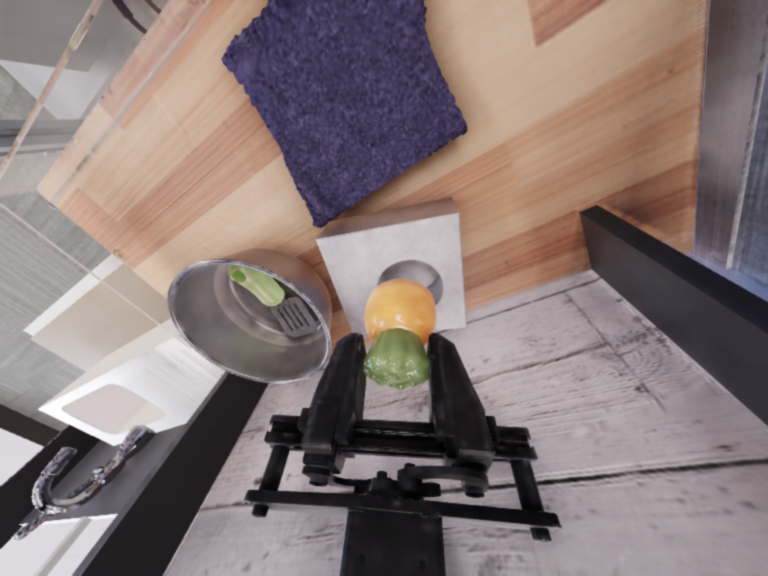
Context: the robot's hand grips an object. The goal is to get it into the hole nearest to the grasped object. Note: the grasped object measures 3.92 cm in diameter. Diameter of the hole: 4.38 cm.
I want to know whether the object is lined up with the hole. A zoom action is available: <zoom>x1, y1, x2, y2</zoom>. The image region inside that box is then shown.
<zoom>280, 200, 530, 450</zoom>
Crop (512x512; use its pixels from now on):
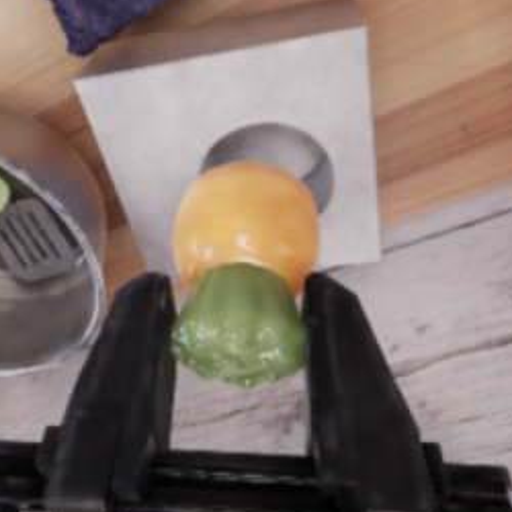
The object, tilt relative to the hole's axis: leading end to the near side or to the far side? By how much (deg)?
near side, 10°
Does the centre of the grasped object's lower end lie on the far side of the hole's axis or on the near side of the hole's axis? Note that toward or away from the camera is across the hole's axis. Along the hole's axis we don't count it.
near side
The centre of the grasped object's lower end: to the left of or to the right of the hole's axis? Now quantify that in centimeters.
left, 0.5 cm
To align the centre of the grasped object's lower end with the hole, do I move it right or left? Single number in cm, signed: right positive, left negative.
0.5
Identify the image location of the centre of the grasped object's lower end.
(248, 205)
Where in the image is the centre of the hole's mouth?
(265, 183)
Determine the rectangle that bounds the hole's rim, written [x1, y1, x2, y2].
[199, 122, 334, 236]
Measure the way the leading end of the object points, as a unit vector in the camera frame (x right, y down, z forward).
[0.09, -0.69, 0.72]
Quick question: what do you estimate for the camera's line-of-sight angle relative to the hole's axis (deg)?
34°
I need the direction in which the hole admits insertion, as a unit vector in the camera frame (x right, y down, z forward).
[0.10, -0.56, 0.82]
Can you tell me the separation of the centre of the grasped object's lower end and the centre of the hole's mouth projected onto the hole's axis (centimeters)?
2.0 cm
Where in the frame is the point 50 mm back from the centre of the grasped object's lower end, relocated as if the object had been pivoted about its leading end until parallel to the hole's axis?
(238, 352)
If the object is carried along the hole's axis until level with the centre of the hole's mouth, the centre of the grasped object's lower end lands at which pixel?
(251, 167)
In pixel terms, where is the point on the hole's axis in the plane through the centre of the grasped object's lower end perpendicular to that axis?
(264, 223)
